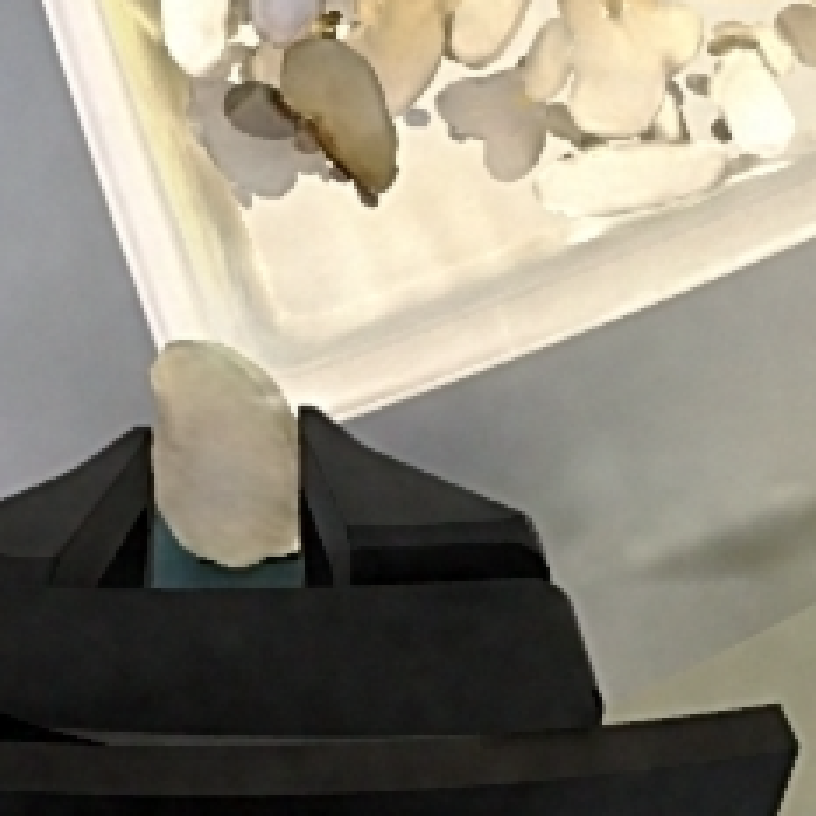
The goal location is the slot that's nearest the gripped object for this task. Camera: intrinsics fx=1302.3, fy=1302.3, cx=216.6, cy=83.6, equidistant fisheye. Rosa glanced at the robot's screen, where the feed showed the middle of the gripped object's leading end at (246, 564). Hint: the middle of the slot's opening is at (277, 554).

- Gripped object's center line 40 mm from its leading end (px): (208, 380)
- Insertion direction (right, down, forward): [0.16, 0.96, 0.24]
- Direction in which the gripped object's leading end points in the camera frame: [0.15, 0.89, 0.43]

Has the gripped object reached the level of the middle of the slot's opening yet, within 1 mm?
Yes
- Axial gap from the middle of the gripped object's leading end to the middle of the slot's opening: 0.9 mm
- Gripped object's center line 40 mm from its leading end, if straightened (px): (206, 352)
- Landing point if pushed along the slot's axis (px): (247, 568)

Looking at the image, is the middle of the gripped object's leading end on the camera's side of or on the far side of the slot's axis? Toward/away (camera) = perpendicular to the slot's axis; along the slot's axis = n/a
Camera's side

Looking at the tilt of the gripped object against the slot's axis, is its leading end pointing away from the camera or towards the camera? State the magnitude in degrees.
Away, 12°

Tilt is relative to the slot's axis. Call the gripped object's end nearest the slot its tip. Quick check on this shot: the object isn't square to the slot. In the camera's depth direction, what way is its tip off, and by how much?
Away from the camera, 12°
